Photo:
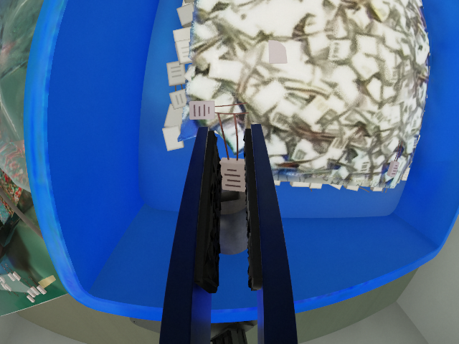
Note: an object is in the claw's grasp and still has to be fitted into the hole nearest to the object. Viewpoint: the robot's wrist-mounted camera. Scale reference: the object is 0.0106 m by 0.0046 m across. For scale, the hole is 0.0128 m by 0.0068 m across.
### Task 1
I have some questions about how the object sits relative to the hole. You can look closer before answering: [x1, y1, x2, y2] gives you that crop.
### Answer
[180, 90, 310, 220]
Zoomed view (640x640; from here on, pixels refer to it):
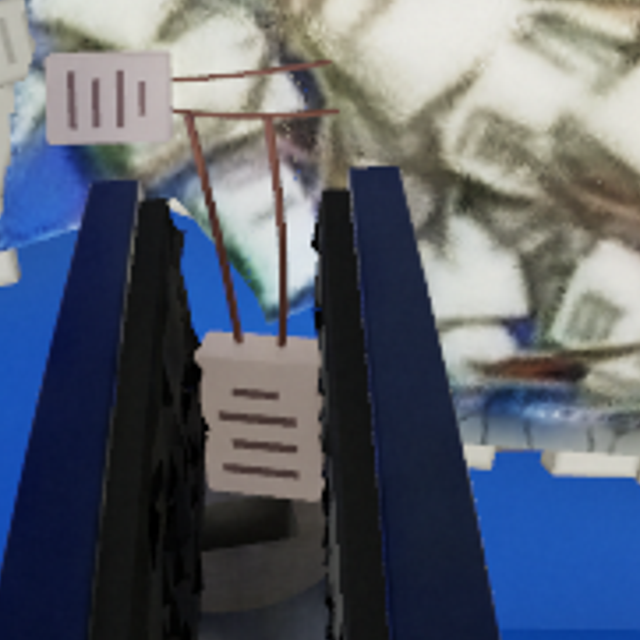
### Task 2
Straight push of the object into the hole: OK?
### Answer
Not yet. Swing the object's back end 3° farther from the camera, pivoting on its leading end. Twist it 23° counterclockwise, as seen from its back end. Move the object 4.3 mm left and 1.6 mm closer to the camera. Then guide it straight in.
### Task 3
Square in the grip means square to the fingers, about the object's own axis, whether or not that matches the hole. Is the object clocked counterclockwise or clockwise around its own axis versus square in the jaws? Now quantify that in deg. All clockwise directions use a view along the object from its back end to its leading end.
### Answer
clockwise, 13°
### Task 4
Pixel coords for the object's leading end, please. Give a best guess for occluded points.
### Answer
(269, 482)
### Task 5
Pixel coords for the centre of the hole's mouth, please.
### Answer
(226, 524)
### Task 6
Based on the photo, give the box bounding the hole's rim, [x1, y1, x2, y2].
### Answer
[154, 492, 301, 557]
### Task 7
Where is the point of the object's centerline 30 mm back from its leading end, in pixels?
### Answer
(246, 172)
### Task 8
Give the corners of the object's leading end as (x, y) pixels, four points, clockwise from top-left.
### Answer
(220, 461), (330, 473), (321, 505), (206, 492)
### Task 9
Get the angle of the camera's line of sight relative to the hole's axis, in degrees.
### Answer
52°
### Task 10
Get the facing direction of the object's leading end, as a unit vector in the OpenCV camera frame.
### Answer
[0.07, 0.82, 0.56]
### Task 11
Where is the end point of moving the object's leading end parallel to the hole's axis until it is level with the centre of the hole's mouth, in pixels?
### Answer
(271, 509)
